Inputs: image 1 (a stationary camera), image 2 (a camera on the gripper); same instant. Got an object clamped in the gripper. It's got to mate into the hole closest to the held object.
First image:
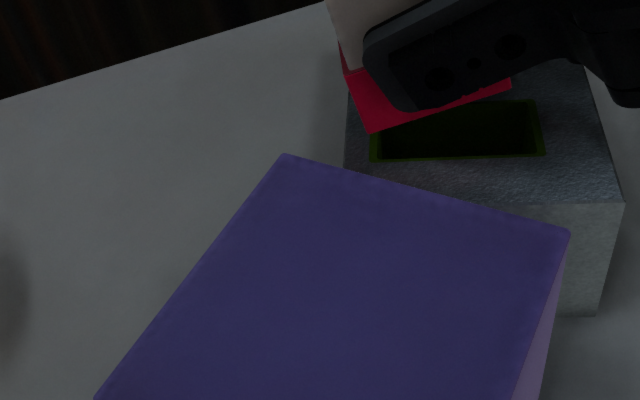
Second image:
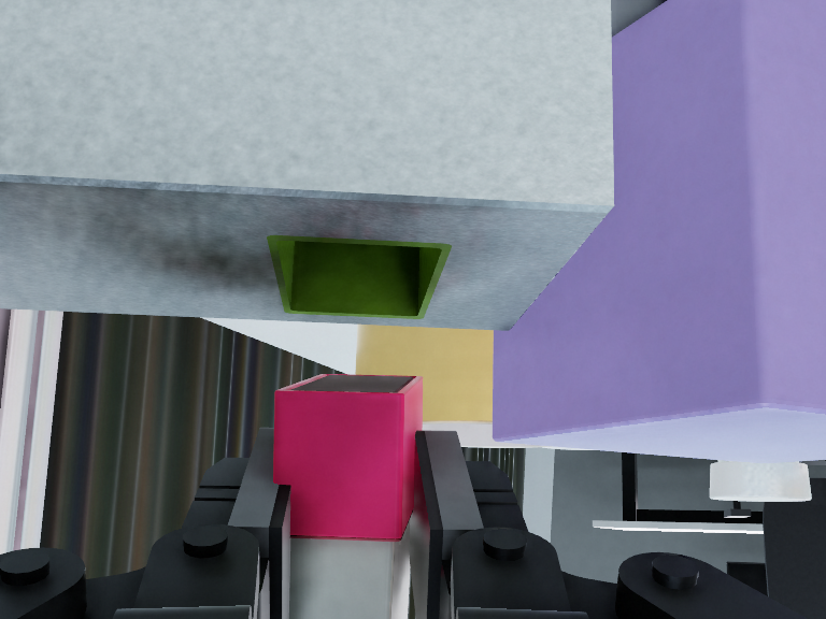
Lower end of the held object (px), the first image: [432, 91]
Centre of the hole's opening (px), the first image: [453, 130]
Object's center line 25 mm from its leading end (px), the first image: [407, 11]
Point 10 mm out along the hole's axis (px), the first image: [454, 100]
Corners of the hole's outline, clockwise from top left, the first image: [378, 108], [527, 101], [537, 153], [376, 159]
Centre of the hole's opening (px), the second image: [356, 283]
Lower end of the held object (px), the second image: [357, 382]
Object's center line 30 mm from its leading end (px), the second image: [353, 581]
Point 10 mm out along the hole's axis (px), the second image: [353, 349]
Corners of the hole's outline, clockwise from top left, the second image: [275, 240], [442, 248], [417, 316], [290, 310]
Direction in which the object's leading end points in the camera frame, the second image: [0.02, -1.00, 0.00]
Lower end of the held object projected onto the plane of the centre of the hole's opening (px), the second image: [361, 292]
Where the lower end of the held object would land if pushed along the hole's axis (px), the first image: [432, 132]
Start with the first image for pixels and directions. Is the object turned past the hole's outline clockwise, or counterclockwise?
counterclockwise
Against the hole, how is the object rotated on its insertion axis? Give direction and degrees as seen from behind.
Anticlockwise 8°
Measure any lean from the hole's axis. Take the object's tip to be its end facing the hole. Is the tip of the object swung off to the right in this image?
Yes.
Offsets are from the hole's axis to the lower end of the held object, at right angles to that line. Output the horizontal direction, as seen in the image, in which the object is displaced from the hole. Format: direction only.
left
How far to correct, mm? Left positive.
-6 mm
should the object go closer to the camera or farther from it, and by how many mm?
farther from the camera, 1 mm
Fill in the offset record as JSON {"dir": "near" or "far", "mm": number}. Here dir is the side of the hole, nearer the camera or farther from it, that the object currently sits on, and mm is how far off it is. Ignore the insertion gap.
{"dir": "near", "mm": 1}
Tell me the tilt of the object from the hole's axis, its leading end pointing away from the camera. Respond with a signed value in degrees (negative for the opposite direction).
2
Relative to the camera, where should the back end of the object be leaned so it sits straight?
Away from the camera
